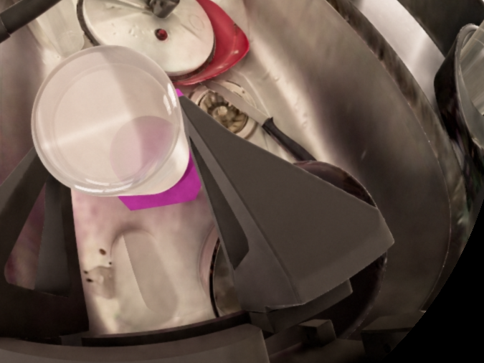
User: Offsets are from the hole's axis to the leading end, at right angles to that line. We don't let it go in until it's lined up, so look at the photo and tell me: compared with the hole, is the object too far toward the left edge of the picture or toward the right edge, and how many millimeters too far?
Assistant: Toward the left edge, 5.0 mm
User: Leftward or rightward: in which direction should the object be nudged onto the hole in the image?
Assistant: Rightward
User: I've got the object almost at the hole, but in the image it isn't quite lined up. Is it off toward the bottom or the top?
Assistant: top
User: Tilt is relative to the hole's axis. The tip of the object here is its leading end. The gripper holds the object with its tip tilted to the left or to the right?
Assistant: The tip is tilted to the right.
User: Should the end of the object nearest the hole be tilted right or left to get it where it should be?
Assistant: left
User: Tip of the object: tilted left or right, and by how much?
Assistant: Right by 5°
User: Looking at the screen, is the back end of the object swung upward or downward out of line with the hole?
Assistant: upward
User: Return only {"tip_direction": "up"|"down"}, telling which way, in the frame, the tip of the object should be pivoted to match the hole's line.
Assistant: {"tip_direction": "up"}
